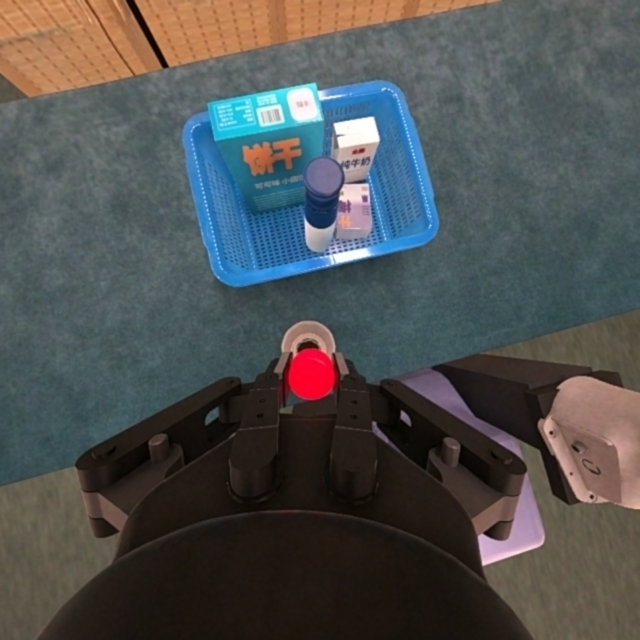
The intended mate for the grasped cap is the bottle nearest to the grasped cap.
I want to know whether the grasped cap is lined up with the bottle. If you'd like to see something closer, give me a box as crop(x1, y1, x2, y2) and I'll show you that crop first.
crop(290, 320, 390, 420)
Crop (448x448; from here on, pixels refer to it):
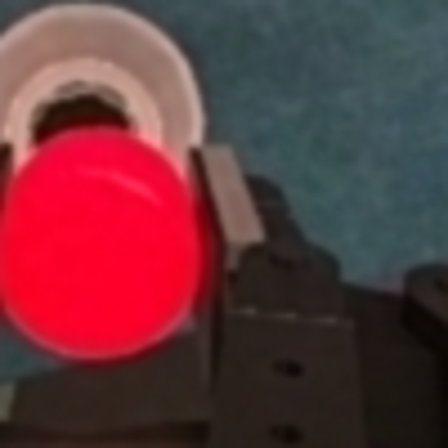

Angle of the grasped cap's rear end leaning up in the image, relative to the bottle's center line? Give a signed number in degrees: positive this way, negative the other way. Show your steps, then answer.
Leading end at [98, 213]
10 mm back along its center line: [97, 245]
If it were straight, that would be at [98, 224]
The difference has a component of 21.5 px down in the image
At about 6.95 px/mm, that's 21.5 / 6.95 = 3.1 mm
Its rear end leans asin(3.1 / 10) = 18° that way, so its leading end points up in the image
Answer: -18

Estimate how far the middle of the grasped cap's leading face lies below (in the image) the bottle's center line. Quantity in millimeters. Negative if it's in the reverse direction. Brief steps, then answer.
Leading end at [98, 213], bottle at [83, 146]
Gap along the axis ≈ 30.6 mm
Pushed straight on, it lands at [97, 187]
Its miss has a component of 40.6 px down in the image
Scale that way ≈ 5.37 px/mm
Offset = 40.6 / 5.37 = 7.6 mm
Answer: 7.6

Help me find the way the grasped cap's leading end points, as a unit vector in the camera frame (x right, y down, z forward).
[-0.03, -0.25, 0.97]
